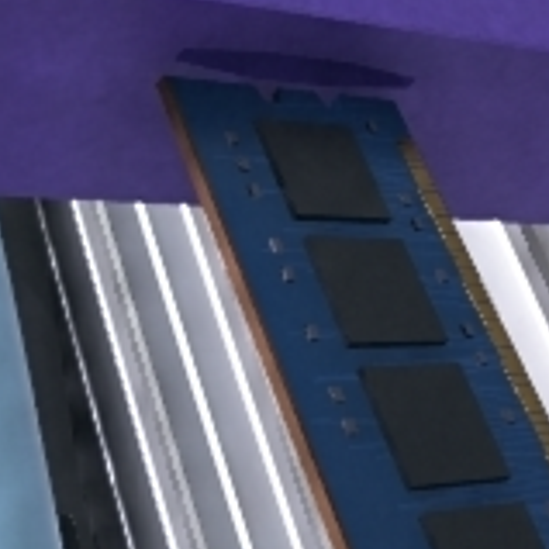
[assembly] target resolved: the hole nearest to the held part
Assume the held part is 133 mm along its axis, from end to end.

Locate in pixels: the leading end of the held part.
(281,92)
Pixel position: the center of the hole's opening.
(301,70)
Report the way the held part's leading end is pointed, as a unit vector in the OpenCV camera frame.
[-0.35, -0.73, 0.59]
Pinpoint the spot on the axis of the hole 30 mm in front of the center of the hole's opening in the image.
(415,328)
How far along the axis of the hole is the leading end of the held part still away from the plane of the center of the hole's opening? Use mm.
1 mm
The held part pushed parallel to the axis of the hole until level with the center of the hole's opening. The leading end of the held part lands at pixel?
(277,81)
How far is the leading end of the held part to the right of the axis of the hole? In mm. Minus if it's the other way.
-3
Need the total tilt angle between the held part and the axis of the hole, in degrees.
1°
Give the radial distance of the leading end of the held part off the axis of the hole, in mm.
3 mm
